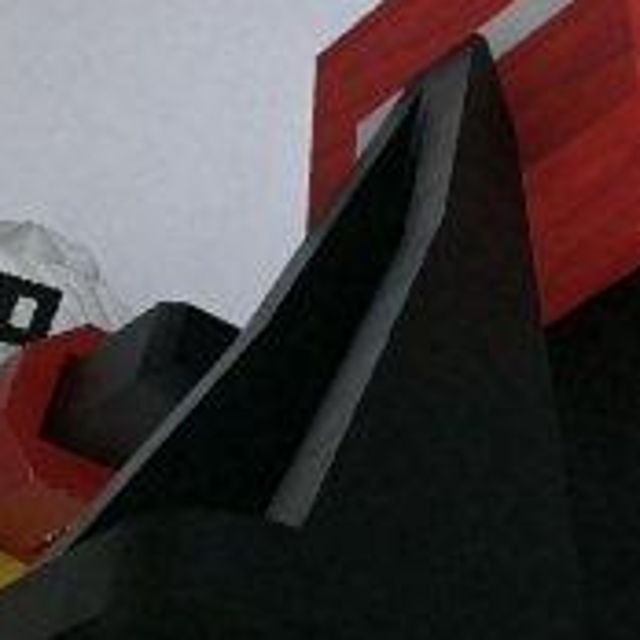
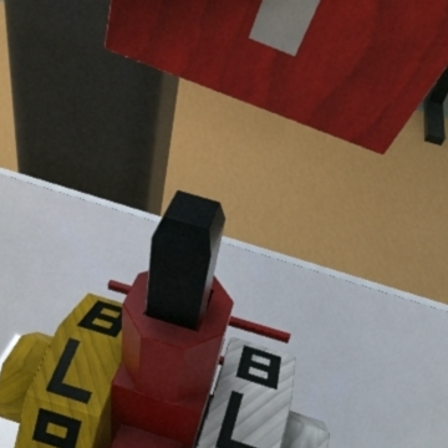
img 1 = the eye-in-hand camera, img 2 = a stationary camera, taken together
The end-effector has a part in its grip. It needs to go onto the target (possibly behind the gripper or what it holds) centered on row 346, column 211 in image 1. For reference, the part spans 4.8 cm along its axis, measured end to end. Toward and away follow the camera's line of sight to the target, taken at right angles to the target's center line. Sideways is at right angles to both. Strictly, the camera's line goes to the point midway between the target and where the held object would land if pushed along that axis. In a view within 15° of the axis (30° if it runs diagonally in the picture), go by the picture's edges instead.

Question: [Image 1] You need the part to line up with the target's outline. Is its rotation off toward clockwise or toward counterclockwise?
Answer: It's off toward counterclockwise.
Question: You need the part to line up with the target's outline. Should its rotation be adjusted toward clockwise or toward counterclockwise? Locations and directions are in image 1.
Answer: It should be adjusted toward clockwise.
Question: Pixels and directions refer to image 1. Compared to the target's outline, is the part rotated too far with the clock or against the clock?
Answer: against
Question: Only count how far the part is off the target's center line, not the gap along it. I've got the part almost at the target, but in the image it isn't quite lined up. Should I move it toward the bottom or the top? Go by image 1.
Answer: bottom
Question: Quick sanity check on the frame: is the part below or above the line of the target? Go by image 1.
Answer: Above
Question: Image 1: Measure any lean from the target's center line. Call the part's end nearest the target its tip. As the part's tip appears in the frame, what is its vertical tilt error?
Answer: Tip tilted down
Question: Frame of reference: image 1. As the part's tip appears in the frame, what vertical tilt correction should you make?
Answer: Tip tilted up
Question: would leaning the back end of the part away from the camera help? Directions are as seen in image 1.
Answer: no
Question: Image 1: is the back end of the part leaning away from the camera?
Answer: yes
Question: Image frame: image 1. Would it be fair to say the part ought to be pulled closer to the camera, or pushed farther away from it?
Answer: pulled
